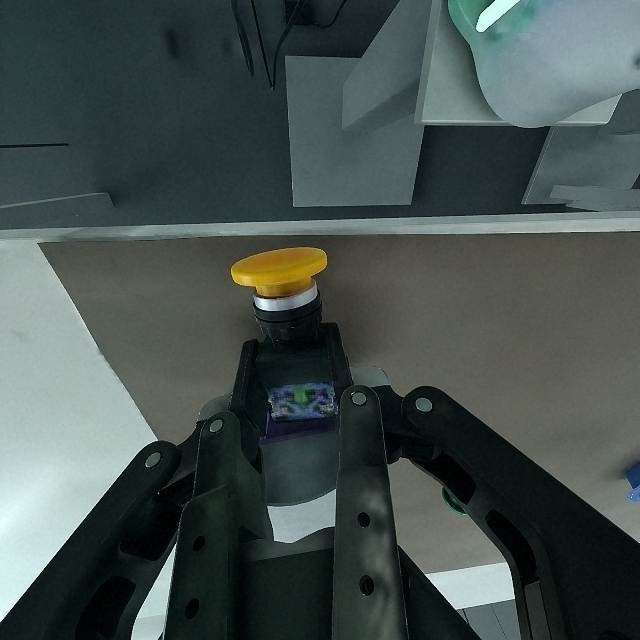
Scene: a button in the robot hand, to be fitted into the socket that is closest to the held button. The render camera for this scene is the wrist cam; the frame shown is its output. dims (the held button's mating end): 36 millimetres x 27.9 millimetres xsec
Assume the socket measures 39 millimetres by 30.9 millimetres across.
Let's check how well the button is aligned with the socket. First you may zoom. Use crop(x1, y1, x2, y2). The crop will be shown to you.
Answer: crop(190, 190, 460, 460)
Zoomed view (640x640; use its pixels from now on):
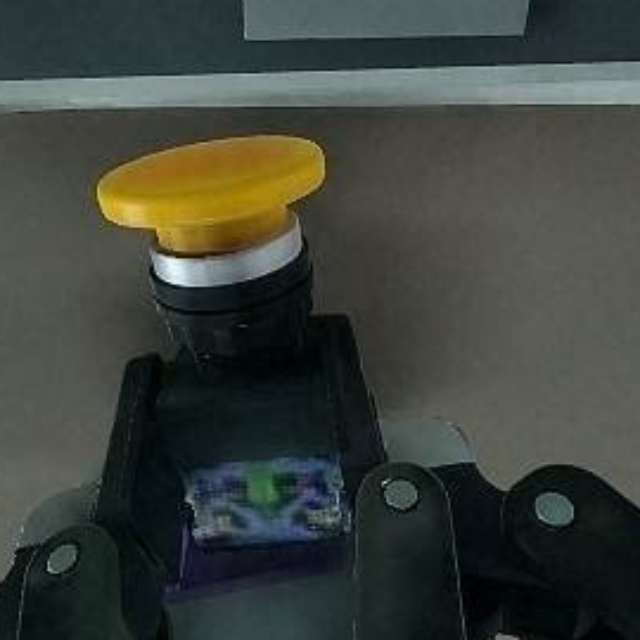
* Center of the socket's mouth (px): (242, 517)
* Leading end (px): (279, 498)
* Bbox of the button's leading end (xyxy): [192, 450, 359, 555]
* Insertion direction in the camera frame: [0.09, 0.84, 0.54]
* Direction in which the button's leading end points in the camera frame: [0.13, 0.88, 0.46]
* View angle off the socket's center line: 39°
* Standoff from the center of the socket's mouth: 0.69 cm
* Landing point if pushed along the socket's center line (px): (283, 518)
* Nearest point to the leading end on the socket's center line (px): (238, 497)
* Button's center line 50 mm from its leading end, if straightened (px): (247, 315)
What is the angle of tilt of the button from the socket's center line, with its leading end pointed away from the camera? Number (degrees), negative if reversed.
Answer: -5
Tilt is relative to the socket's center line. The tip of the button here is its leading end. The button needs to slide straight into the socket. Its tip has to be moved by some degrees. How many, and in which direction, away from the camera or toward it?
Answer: 5 degrees, away from the camera.
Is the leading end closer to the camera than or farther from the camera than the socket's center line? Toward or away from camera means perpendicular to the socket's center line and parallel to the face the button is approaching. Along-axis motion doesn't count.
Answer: Closer
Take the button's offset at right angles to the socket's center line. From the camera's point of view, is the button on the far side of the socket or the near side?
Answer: The near side
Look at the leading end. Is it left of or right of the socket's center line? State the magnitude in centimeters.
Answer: Right, 0.91 cm
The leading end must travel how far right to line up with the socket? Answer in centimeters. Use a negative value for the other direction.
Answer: -0.91
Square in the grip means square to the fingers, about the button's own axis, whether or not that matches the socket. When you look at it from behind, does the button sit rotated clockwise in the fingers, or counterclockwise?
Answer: clockwise
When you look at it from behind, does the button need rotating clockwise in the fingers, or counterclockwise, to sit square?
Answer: counterclockwise
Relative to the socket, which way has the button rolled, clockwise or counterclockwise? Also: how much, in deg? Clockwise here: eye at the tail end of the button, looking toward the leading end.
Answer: Clockwise, 10°
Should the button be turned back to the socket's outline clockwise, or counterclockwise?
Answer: counterclockwise
